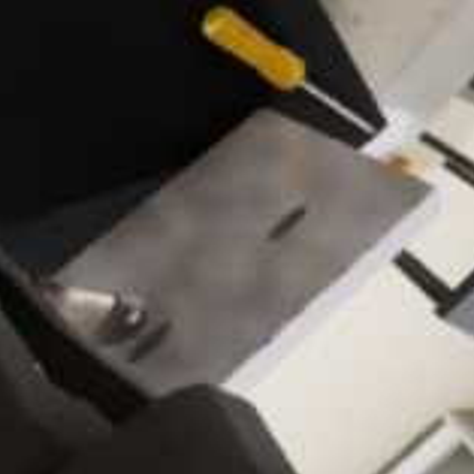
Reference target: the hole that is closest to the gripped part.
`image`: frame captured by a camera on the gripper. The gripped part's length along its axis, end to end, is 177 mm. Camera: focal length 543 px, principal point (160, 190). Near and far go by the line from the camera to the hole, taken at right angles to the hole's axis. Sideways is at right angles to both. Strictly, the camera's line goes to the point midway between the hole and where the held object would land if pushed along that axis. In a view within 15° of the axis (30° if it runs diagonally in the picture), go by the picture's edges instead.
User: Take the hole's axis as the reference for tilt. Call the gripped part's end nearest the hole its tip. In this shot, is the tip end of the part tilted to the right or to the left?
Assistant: It's tilted to the right.

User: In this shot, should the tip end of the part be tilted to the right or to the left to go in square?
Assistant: It should be tilted to the left.

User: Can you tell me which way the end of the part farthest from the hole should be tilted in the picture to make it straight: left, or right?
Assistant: Right

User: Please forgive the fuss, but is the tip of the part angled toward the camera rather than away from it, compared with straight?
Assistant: No
